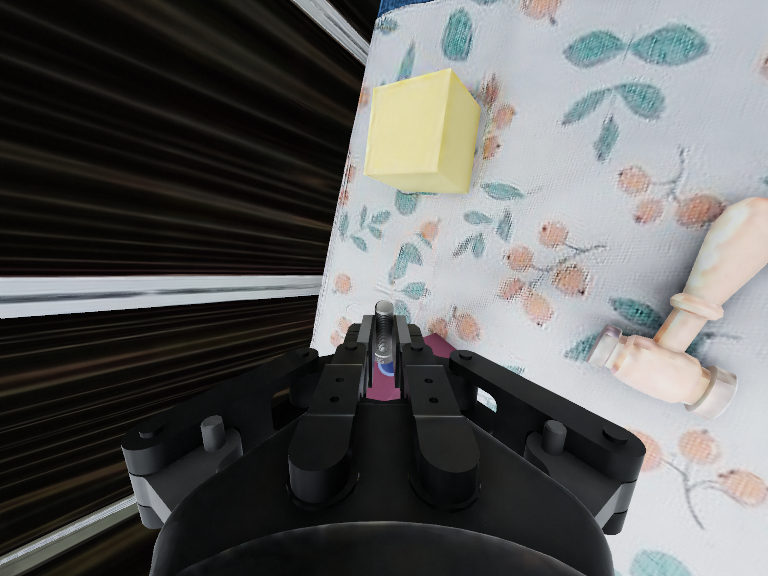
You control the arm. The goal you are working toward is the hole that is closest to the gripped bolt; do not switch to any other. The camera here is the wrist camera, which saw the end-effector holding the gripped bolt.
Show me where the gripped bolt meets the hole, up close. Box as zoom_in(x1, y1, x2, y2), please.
zoom_in(300, 270, 450, 420)
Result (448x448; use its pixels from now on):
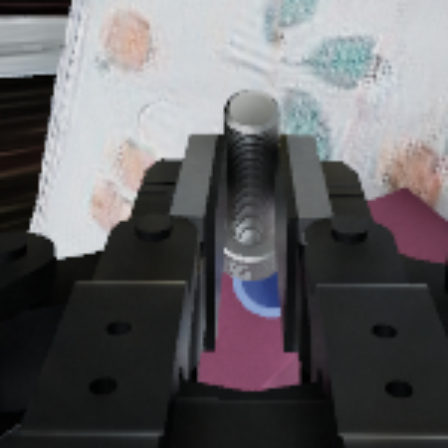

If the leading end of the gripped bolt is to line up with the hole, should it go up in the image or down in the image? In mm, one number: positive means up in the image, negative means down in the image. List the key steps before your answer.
Leading end at (250, 248), hole at (275, 269)
Gap along the axis ≈ 15.9 mm
Pushed straight in, it lands at (277, 268)
Its miss has a component of 0.0 px up in the image
Scale that way ≈ 4.34 px/mm
Offset = 0.0 / 4.34 = 0.0 mm
=> 0.0

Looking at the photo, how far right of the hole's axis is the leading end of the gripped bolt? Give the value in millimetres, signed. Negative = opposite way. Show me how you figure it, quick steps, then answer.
Leading end at (250, 248), hole at (275, 269)
Gap along the axis ≈ 15.9 mm
Pushed straight in, it lands at (277, 268)
Its miss has a component of 2.4 px right
Scale that way ≈ 4.13 px/mm
Offset = 2.4 / 4.13 = 0.6 mm
=> 0.6

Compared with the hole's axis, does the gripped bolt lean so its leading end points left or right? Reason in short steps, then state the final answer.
Leading end at (250, 248)
30 mm back along its center line: (251, 171)
If it were straight, that would be at (187, 200)
The difference has a component of 57.5 px right
At about 4.96 px/mm, that's 57.5 / 4.96 = 11.6 mm
Its tail end leans asin(11.6 / 30) = 23° that way, so its leading end points left
=> left

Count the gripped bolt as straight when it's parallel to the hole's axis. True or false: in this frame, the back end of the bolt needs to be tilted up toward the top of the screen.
False
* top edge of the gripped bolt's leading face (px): (250, 215)
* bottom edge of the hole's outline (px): (275, 308)
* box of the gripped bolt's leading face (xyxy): [212, 215, 288, 283]
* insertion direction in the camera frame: [0.39, 0.47, 0.79]
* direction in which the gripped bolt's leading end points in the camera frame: [0.00, 0.65, 0.76]
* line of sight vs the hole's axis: 27 deg
